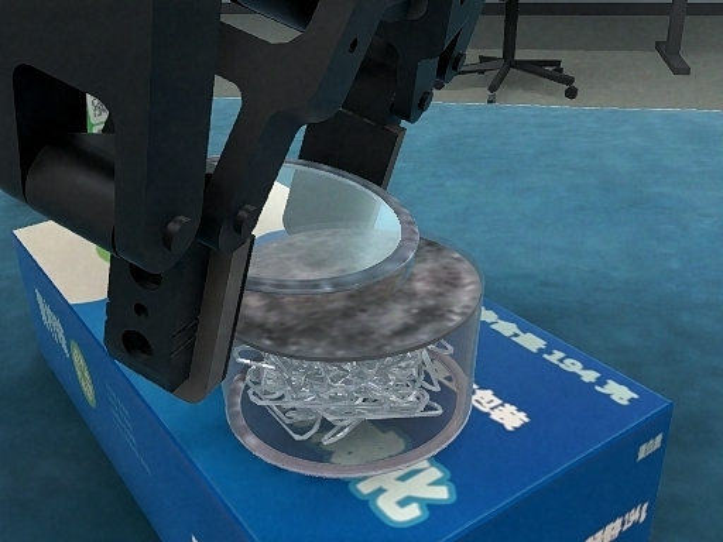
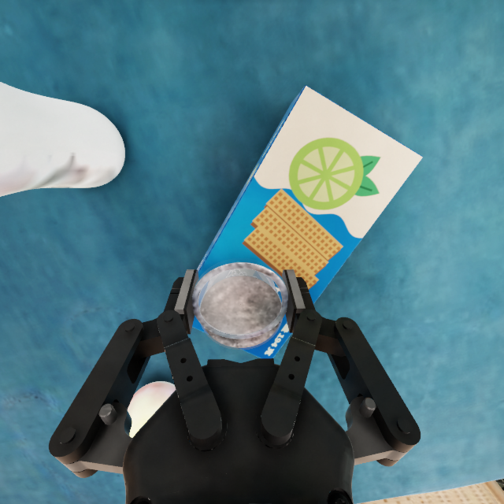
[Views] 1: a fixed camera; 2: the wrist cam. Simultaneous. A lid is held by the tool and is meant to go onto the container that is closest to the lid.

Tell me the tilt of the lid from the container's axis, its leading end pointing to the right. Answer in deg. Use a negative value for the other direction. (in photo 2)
-1

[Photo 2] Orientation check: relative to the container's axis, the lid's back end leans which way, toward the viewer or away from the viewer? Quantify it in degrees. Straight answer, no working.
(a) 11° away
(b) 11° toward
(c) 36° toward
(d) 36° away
a

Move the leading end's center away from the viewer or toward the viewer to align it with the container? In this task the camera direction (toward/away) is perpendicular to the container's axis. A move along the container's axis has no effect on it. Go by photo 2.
Away

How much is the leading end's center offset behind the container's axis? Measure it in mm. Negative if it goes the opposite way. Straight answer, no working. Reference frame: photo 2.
-16
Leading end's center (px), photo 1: [273, 237]
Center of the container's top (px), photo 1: [344, 282]
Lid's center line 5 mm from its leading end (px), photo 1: [276, 216]
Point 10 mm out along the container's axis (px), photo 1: [342, 239]
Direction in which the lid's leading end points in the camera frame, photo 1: [-0.15, 0.85, 0.50]
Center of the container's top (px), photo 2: [241, 313]
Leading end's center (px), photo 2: [240, 298]
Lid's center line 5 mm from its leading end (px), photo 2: [240, 303]
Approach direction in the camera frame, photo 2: [-0.04, -0.31, 0.95]
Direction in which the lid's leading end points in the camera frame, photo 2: [-0.06, -0.48, 0.88]
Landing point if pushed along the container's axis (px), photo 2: [240, 292]
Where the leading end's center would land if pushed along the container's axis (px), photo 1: [276, 270]

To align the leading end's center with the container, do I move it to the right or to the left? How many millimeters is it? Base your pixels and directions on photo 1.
Right, 14 mm
